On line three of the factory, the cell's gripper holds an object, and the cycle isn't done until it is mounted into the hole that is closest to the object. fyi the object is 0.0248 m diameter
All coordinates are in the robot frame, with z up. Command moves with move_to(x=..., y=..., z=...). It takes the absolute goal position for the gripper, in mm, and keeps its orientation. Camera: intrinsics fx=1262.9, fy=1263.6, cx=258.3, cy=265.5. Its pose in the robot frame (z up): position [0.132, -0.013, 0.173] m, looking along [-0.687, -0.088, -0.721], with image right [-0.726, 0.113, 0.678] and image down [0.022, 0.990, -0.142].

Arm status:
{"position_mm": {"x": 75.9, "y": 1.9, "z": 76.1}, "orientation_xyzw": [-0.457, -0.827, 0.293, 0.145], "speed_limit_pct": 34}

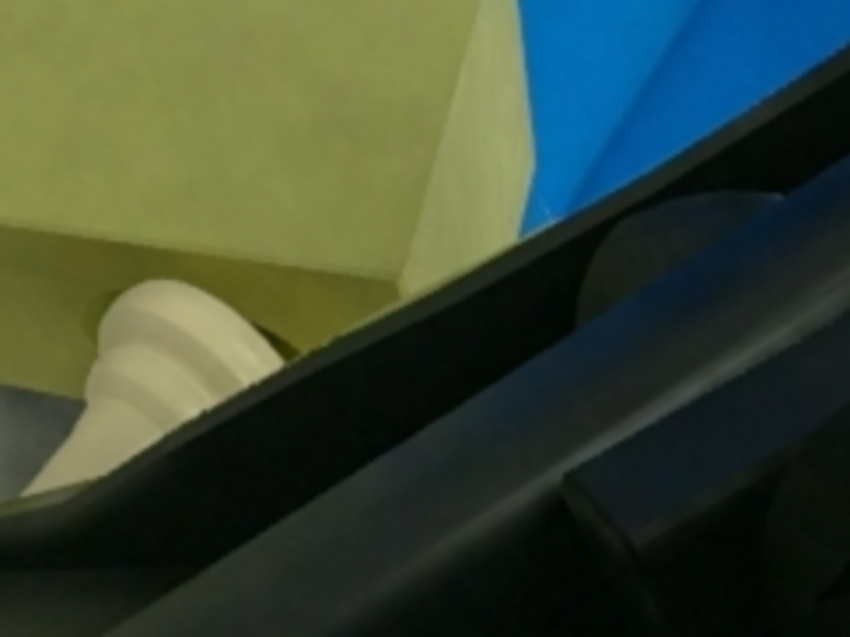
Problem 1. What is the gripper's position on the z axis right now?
76.1 mm

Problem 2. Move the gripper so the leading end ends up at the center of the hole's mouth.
move_to(x=68.4, y=-0.9, z=64.8)
